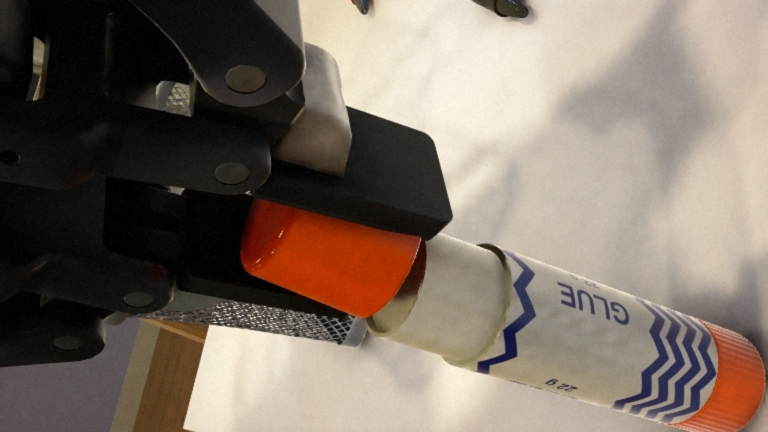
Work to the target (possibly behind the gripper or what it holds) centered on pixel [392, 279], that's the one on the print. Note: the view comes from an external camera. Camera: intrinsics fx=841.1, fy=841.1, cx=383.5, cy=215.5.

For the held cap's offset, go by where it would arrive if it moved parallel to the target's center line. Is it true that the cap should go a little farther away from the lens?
Yes
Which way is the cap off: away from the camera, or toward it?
toward
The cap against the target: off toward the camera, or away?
toward the camera
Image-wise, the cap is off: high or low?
High
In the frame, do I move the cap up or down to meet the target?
down
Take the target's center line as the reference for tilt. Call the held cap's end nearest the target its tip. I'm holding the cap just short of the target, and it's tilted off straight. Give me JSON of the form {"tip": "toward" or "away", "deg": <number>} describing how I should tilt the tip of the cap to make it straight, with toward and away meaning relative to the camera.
{"tip": "away", "deg": 3}
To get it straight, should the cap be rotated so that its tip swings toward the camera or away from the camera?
Away from the camera
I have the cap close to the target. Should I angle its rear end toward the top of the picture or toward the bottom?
Bottom
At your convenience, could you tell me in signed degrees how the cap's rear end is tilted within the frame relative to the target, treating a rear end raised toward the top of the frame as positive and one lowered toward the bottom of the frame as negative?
+4°
